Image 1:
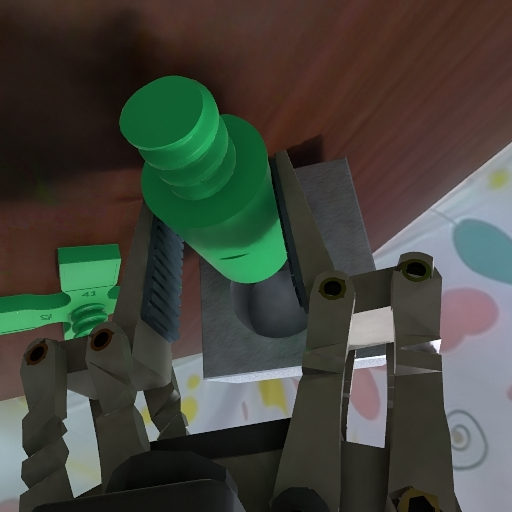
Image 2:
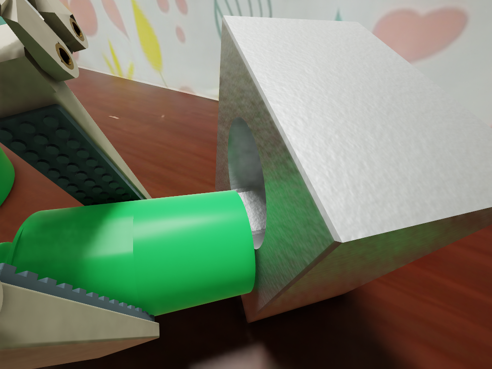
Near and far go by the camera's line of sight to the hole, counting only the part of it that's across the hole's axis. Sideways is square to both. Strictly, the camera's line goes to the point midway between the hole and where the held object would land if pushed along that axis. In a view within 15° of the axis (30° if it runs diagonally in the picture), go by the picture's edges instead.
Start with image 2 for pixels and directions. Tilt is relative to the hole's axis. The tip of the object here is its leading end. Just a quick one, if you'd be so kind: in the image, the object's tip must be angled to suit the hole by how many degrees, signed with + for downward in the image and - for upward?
-2.1°
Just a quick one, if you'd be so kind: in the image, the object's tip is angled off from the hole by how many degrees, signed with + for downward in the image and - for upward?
+2.1°
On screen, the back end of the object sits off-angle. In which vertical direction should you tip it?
Down
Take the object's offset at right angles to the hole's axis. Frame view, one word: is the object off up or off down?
down
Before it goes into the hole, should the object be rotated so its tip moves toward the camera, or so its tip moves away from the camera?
It should be rotated so its tip moves toward the camera.
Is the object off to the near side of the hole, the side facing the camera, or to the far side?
far
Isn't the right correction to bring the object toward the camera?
Yes
